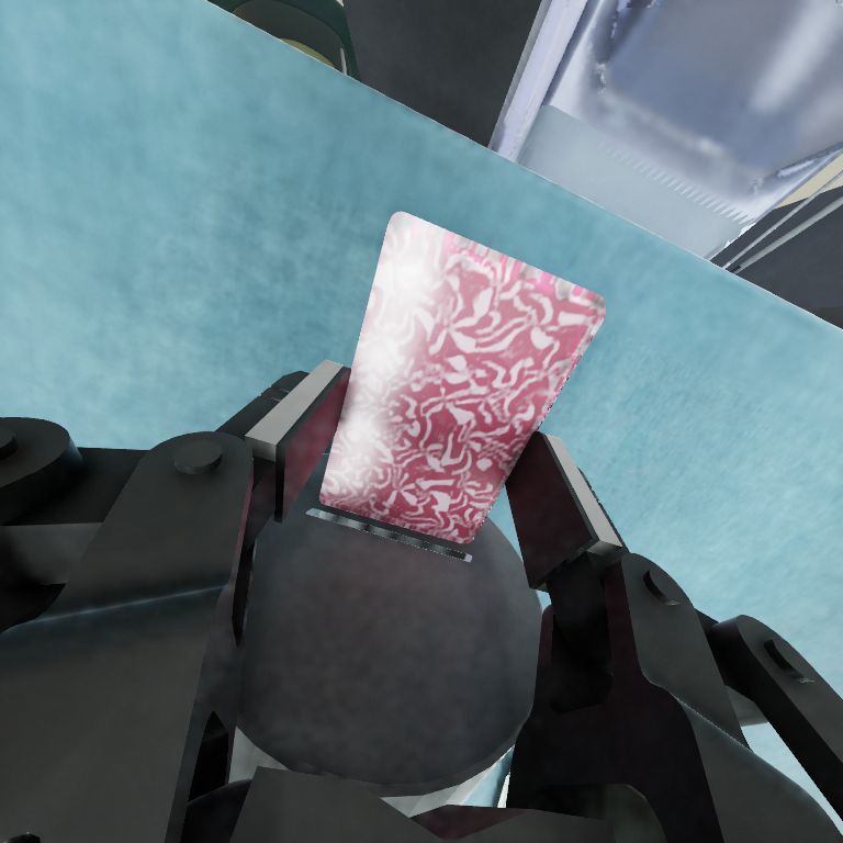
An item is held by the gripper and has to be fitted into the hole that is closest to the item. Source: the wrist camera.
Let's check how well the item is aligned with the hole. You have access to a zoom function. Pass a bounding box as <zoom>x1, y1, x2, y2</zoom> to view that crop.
<zoom>180, 270, 600, 690</zoom>
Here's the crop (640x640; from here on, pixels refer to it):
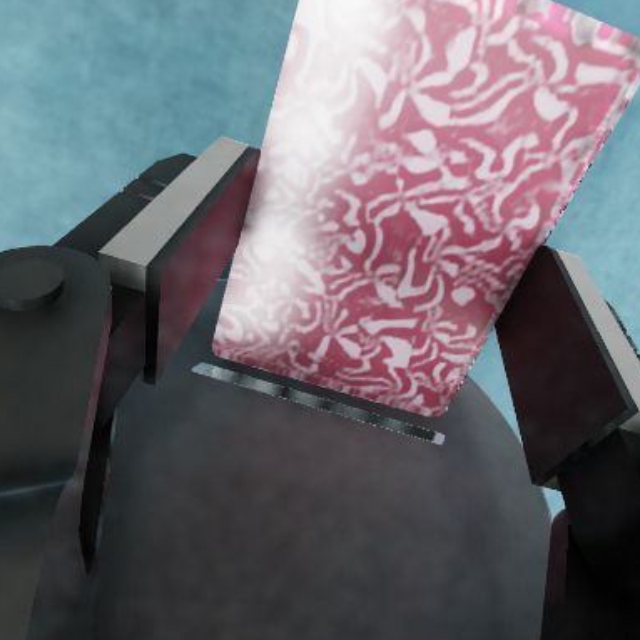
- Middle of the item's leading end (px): [330, 388]
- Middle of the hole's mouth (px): [324, 404]
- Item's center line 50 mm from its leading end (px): [409, 206]
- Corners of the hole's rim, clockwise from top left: [207, 364], [435, 432], [438, 443], [201, 373]
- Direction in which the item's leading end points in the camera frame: [-0.35, 0.87, 0.36]
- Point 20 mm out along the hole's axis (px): [352, 339]
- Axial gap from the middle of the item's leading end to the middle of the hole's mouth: 5.0 mm
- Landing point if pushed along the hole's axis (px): [323, 404]
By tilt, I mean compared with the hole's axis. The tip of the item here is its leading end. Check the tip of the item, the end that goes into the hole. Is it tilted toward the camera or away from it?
Away from it
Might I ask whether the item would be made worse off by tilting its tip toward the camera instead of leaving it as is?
No
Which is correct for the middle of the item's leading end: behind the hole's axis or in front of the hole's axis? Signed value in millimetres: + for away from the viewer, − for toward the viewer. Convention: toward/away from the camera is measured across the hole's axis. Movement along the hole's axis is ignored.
-0.1
